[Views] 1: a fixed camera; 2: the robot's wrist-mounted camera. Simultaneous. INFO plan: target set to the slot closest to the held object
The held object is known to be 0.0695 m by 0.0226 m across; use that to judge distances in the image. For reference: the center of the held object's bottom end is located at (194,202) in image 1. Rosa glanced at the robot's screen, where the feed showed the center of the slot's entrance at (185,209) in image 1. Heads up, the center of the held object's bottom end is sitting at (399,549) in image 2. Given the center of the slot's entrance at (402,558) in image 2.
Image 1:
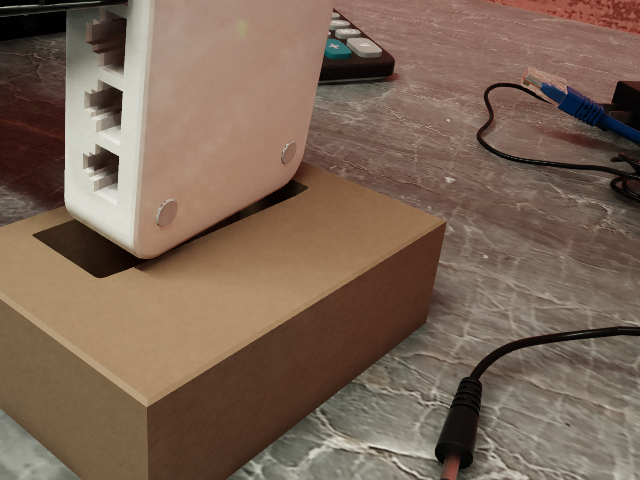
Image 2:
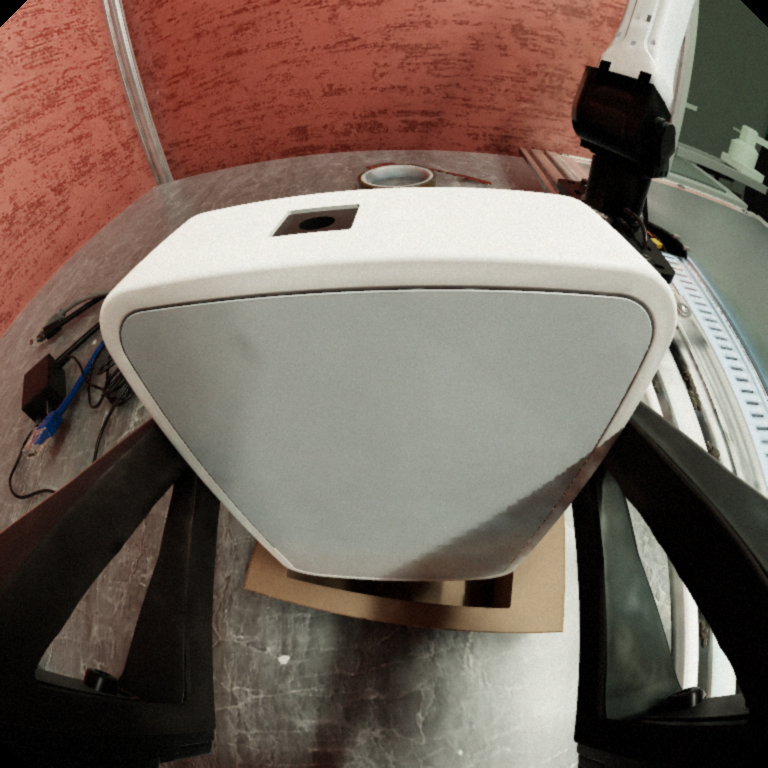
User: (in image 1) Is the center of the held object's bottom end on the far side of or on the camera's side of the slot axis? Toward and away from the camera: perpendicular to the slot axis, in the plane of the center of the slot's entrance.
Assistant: camera's side
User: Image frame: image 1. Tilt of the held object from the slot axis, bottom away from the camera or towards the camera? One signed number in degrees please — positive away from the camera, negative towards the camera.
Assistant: 4.1
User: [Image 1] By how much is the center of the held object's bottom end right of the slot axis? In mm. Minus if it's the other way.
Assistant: 2.5
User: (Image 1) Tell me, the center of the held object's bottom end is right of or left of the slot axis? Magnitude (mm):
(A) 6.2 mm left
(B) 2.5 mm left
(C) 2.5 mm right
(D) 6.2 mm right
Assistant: C
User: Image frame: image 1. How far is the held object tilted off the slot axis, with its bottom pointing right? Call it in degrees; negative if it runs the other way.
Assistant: -5.0
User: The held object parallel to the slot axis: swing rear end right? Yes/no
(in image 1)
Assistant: no
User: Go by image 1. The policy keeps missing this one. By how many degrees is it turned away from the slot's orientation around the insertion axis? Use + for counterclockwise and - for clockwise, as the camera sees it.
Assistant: 6.8°
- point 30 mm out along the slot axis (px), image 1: (186,101)
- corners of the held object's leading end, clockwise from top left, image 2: (312,515), (489,517), (494,579), (303,575)
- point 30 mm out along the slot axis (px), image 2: (399,537)
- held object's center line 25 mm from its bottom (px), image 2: (396,520)
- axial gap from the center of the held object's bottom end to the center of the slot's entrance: 2.6 mm
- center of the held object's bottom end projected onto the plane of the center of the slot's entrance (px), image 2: (399,551)
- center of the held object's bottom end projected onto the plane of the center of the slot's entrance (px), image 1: (194,211)
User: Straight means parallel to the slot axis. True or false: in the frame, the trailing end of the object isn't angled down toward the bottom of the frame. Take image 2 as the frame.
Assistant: True
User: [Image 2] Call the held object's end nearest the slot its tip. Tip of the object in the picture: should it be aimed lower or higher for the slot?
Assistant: higher
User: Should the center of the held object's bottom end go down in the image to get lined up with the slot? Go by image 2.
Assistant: yes
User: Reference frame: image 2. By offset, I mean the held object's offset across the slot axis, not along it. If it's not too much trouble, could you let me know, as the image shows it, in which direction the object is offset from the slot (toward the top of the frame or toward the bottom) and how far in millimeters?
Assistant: Toward the top of the frame, 2.6 mm
